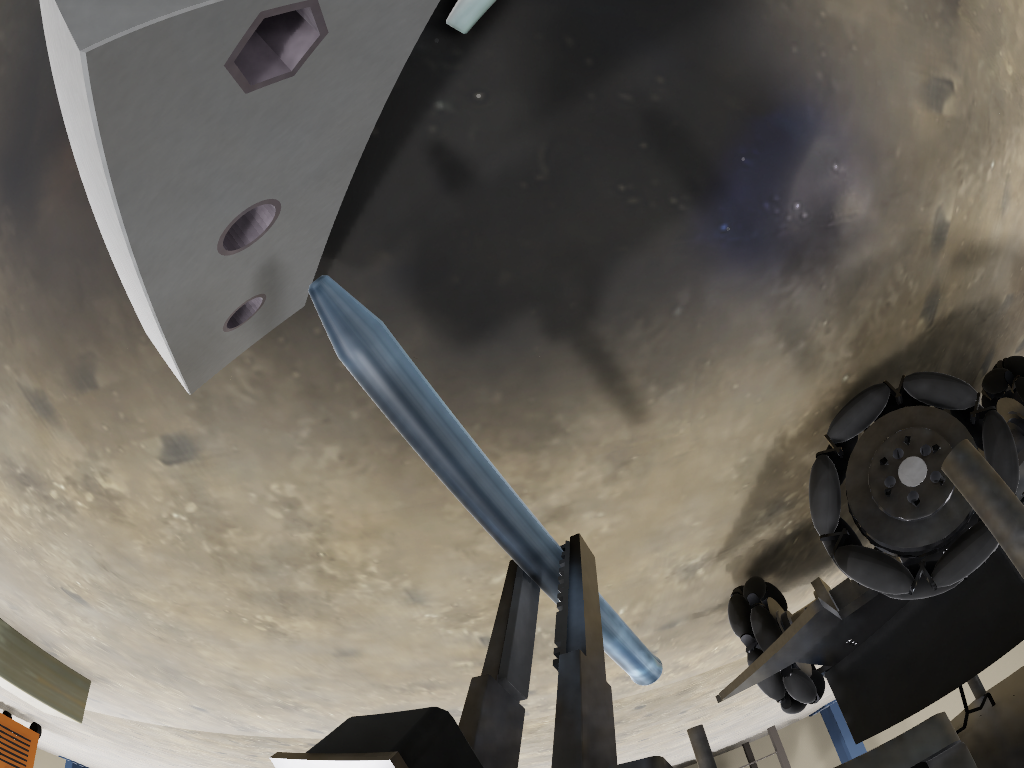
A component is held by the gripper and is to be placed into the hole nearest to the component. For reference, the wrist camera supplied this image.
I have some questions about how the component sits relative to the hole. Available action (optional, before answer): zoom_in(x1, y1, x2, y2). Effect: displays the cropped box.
zoom_in(170, 140, 500, 470)
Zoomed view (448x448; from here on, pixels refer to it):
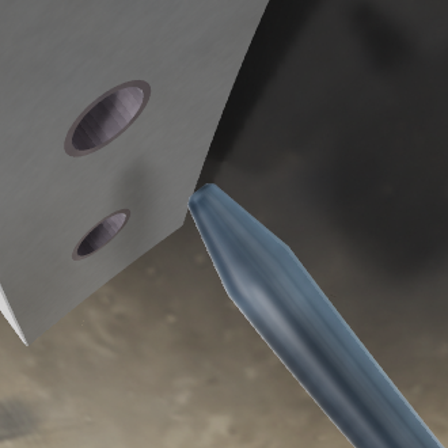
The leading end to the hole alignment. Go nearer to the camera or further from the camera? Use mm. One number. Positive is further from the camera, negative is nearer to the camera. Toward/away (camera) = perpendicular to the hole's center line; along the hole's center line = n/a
-4.5
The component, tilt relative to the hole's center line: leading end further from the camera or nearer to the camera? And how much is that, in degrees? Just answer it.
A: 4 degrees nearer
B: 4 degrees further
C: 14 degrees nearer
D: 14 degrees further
C
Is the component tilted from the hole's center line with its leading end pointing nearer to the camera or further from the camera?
nearer
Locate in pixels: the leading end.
(197, 190)
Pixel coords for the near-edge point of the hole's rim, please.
(95, 104)
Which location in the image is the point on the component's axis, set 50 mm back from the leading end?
(352, 388)
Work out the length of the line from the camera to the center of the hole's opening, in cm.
12.8 cm
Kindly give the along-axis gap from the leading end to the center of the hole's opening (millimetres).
21.4 mm
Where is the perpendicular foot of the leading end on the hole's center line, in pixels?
(173, 203)
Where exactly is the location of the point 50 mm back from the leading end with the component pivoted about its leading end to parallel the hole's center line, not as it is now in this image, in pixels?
(370, 393)
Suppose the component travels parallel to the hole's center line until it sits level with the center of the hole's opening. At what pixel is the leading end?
(133, 109)
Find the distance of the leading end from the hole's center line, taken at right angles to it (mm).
6.7 mm
